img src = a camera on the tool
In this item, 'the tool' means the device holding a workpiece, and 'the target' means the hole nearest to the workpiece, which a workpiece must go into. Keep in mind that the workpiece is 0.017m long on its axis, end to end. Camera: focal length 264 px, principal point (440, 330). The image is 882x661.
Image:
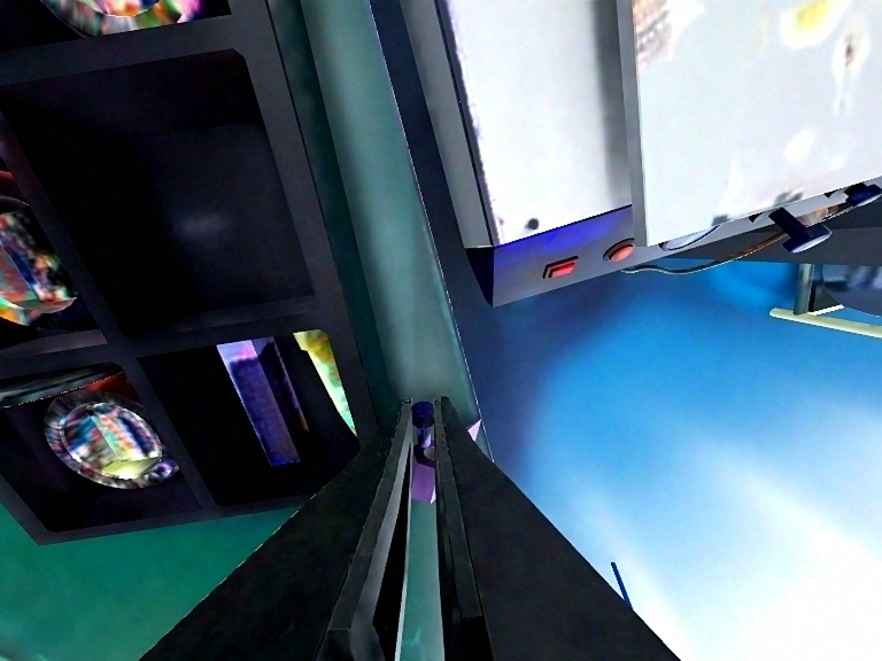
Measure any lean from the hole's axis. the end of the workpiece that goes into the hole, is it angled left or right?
right
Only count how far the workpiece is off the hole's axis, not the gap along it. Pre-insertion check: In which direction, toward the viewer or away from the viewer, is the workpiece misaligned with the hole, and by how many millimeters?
Away from the viewer, 1.1 mm
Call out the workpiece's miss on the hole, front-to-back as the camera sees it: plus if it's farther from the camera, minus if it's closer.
+1.1 mm
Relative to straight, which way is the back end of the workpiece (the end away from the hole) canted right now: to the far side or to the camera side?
Camera side
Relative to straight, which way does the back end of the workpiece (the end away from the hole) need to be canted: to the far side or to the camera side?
Far side
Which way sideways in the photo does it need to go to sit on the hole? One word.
right
